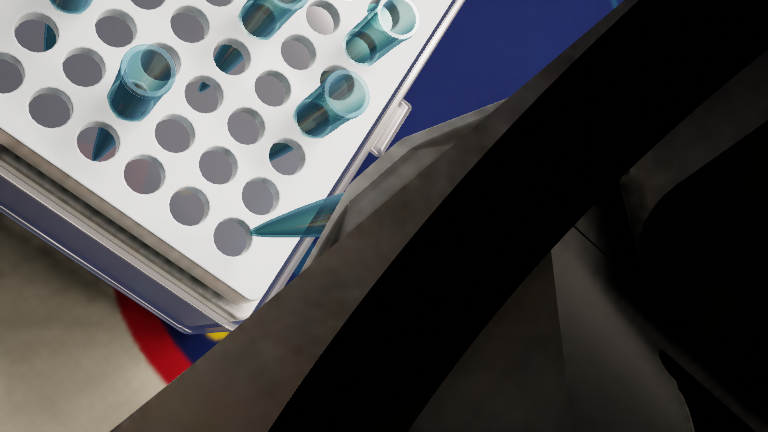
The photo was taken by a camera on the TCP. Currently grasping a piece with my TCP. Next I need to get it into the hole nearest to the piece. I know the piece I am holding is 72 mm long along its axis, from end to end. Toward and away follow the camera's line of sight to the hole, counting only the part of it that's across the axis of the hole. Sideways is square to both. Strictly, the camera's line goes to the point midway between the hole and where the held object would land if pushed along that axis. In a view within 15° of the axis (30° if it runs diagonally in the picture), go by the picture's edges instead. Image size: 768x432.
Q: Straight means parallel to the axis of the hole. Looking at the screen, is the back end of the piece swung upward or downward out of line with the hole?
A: downward
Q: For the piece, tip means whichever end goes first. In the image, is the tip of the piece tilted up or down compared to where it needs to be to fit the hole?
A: up
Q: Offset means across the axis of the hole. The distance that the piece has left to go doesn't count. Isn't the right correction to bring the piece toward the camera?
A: Yes
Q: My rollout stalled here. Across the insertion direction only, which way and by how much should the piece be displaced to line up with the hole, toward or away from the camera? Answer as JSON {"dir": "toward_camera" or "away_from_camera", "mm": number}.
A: {"dir": "toward_camera", "mm": 2.5}
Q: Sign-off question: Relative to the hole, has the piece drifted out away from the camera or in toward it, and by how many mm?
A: Out away from the camera, 2.5 mm
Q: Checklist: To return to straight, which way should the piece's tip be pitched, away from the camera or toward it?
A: The tip should be pitched 2° away from the camera.
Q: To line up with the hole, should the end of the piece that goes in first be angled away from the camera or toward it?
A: away
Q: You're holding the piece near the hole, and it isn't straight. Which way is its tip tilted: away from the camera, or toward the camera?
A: toward
